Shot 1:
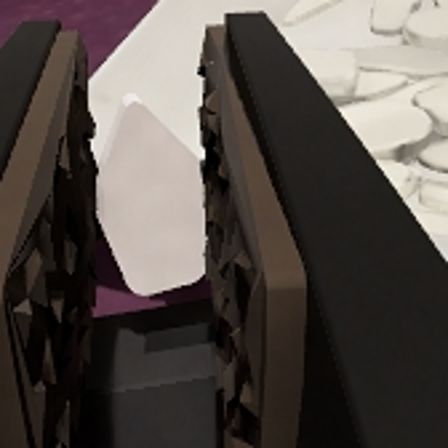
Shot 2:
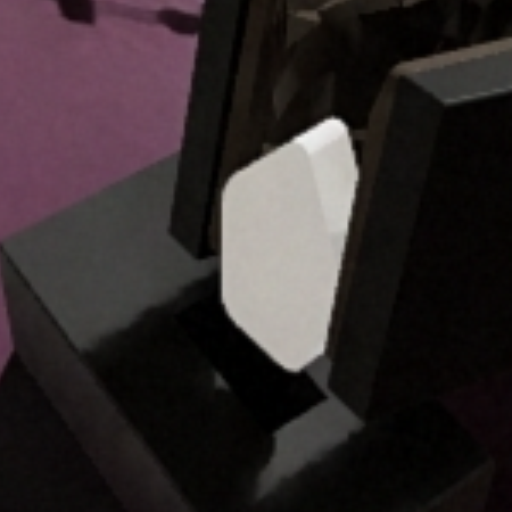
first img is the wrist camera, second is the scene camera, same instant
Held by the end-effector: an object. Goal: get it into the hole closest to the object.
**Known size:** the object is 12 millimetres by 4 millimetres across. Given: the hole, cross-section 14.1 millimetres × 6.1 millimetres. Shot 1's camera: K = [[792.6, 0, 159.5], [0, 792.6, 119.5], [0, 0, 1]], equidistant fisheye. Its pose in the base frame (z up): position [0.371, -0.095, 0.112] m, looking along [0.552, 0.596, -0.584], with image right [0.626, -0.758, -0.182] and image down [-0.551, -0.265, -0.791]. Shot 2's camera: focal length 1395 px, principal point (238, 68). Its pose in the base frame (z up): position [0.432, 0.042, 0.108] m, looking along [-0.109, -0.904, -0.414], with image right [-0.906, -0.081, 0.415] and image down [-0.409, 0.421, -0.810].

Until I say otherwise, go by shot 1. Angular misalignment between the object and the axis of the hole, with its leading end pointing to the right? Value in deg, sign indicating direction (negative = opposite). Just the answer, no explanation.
-1
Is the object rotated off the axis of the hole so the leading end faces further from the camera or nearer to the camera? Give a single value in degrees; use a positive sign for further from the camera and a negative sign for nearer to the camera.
9
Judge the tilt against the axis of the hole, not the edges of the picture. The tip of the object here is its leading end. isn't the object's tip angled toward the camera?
no
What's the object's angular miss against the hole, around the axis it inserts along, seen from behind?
9 degrees counterclockwise
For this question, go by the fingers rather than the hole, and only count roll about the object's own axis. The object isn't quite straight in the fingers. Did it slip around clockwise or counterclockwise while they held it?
It slipped around counterclockwise, 9 degrees.
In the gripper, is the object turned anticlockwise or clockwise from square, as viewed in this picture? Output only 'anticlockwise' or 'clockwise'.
anticlockwise
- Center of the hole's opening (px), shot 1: (206, 332)
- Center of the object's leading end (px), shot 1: (166, 282)
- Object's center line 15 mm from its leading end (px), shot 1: (144, 155)
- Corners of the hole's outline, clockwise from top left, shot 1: (146, 333), (264, 311), (270, 331), (144, 353)
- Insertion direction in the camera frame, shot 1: [0.19, 0.98, 0.11]
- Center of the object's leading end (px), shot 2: (276, 333)
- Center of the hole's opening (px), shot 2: (248, 355)
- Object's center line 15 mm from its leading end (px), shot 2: (304, 195)
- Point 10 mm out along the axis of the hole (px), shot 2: (251, 283)
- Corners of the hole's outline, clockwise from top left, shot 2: (172, 315), (230, 283), (329, 398), (269, 435)
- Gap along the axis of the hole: 0.0069 m
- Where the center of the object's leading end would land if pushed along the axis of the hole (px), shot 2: (274, 381)
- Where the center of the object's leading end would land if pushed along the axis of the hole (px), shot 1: (178, 338)
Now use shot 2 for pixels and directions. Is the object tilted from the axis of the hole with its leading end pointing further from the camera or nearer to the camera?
Nearer
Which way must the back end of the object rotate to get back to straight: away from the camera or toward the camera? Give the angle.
Toward the camera, 7°
